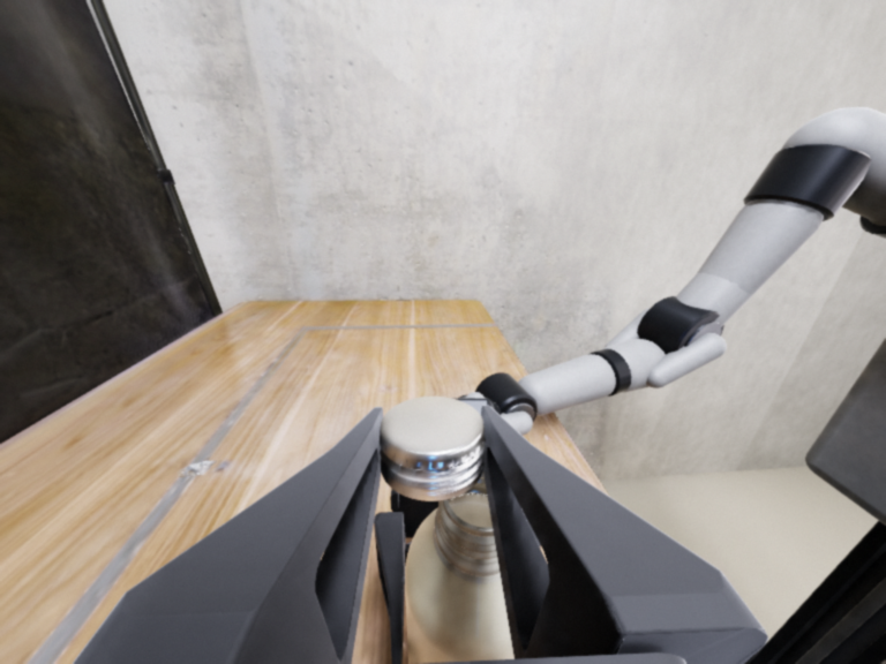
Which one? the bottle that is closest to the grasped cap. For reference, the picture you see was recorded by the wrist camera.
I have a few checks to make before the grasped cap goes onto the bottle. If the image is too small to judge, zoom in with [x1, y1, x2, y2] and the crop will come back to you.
[290, 340, 570, 620]
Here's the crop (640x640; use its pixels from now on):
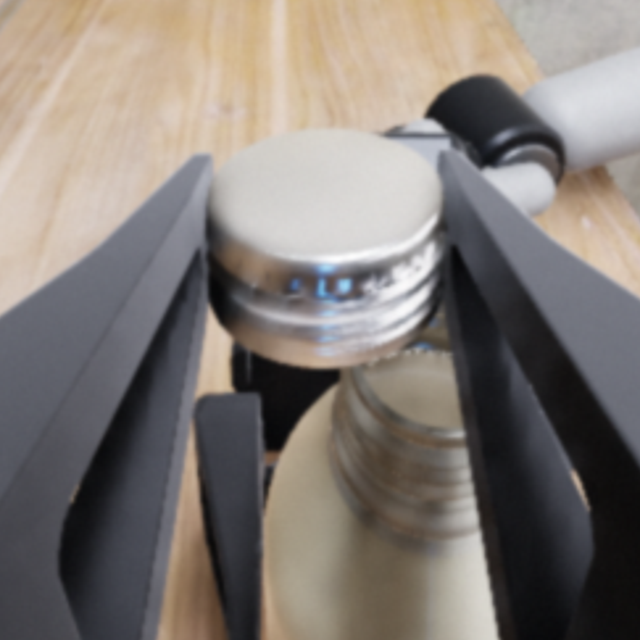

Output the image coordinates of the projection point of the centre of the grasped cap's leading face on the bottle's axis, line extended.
(446, 255)

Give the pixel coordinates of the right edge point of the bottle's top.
(529, 357)

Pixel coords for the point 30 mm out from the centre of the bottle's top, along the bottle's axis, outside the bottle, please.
(450, 220)

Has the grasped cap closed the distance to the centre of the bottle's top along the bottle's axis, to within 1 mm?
no

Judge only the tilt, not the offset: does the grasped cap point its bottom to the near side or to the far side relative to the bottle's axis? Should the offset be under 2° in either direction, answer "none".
near side

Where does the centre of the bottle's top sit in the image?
(437, 347)

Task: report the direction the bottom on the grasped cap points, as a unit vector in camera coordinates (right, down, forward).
[-0.01, 0.96, 0.27]

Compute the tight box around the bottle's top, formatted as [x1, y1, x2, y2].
[347, 276, 528, 438]

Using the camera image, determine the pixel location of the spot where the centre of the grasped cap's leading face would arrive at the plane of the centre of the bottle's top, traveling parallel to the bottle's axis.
(325, 366)

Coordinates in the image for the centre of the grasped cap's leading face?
(326, 272)

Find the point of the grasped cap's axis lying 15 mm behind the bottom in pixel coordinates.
(326, 192)

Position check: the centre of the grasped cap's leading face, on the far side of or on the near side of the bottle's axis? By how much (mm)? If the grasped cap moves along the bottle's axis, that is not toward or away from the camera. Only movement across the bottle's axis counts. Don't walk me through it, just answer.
near side, 6 mm

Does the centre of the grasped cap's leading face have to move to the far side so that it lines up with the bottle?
yes

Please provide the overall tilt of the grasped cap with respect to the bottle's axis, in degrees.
7.7°
